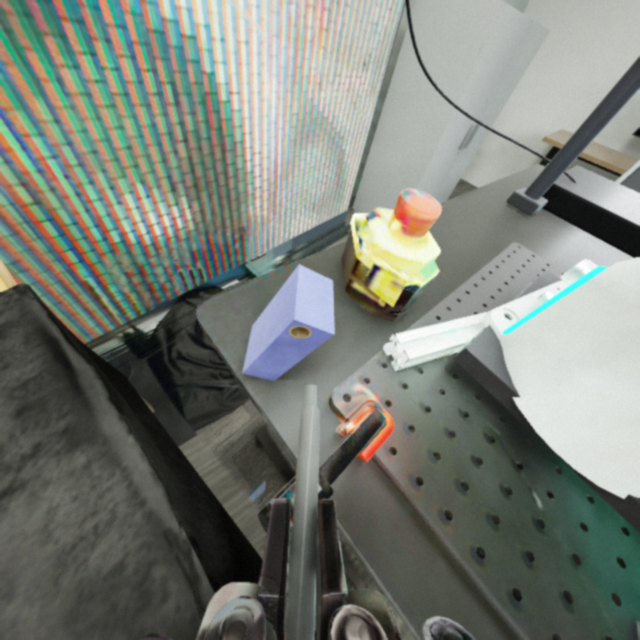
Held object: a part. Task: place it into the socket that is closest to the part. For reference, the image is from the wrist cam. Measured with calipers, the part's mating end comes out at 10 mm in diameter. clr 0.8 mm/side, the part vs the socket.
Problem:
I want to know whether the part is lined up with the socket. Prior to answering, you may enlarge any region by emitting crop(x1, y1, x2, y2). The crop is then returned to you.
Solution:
crop(250, 310, 400, 460)
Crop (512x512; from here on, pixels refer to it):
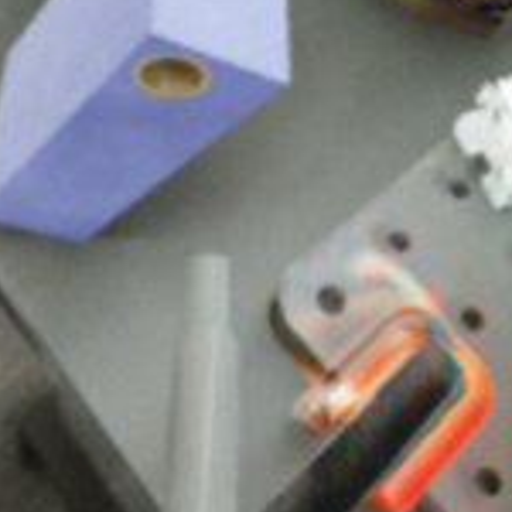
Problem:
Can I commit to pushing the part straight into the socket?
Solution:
Not yet. Shift the part 8.0 mm to the left and 1.8 mm nearer to the camera. Then push it straight in.
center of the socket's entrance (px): (171, 76)
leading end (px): (209, 261)
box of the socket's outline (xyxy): [139, 58, 203, 93]
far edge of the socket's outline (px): (171, 93)
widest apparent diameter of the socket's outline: 64 px
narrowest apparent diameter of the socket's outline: 35 px
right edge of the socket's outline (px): (203, 77)
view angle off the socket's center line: 57°
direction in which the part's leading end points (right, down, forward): [0.03, -0.80, 0.60]
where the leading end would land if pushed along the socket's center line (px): (215, 83)
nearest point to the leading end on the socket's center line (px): (159, 255)
